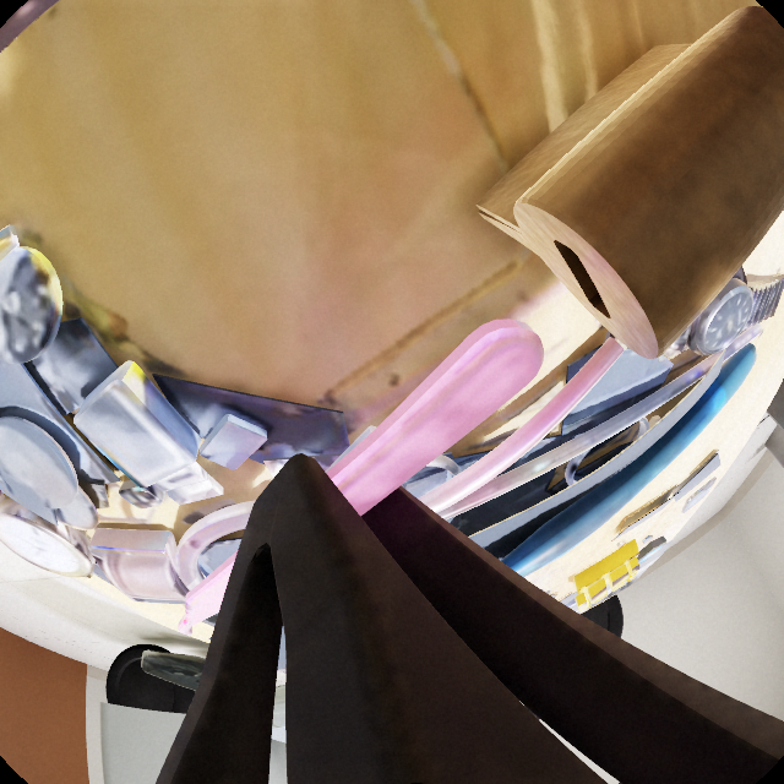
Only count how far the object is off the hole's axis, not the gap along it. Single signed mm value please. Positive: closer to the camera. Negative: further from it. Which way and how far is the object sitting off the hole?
-2.9
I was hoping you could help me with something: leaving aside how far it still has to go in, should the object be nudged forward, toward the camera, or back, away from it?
forward
